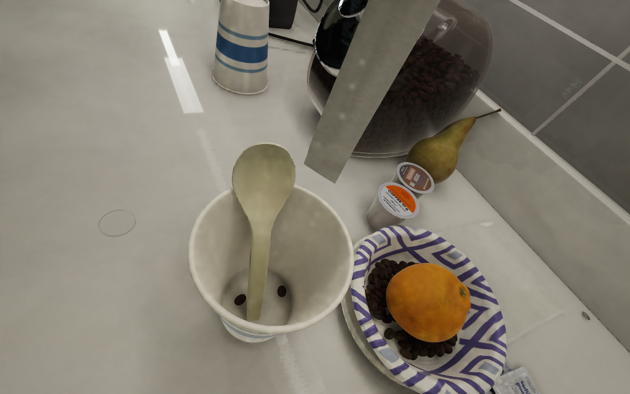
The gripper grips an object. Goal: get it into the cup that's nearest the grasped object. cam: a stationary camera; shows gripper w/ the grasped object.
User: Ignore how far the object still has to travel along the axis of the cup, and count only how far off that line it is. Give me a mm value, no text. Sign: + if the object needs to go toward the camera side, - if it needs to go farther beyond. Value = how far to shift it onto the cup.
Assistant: -6.3
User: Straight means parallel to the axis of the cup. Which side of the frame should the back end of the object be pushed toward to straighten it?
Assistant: Left
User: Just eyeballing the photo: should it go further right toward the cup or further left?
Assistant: It should go further left.
